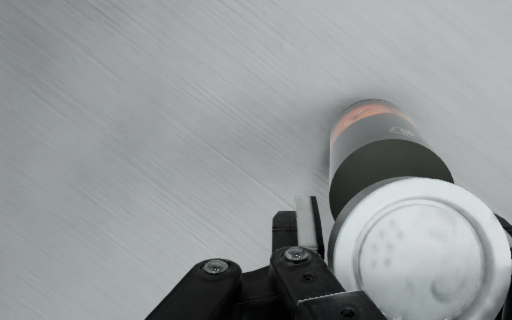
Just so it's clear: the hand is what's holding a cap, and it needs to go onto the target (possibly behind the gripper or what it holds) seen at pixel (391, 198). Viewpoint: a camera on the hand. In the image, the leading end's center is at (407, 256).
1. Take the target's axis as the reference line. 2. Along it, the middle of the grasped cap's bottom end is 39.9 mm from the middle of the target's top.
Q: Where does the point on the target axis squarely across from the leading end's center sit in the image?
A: (408, 254)

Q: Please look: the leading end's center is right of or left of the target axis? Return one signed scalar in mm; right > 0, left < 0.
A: -0.3

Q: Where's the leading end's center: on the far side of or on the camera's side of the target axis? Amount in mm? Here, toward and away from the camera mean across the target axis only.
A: Far side, 0.5 mm

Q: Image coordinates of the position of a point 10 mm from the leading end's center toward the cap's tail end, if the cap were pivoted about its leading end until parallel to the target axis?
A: (413, 275)

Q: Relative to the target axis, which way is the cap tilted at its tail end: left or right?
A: Right

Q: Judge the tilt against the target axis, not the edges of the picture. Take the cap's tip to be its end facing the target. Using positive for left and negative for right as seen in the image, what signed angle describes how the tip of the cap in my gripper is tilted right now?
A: 11°

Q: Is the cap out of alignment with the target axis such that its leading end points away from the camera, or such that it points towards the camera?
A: Away

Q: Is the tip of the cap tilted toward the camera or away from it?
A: away

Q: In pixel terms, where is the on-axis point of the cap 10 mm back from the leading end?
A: (418, 264)

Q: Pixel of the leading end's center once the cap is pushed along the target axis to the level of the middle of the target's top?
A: (390, 200)

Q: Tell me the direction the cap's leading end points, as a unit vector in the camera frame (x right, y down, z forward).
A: [0.03, -0.01, 1.00]

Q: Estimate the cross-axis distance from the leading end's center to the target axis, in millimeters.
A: 0.5 mm

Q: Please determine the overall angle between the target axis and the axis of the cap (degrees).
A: 17°
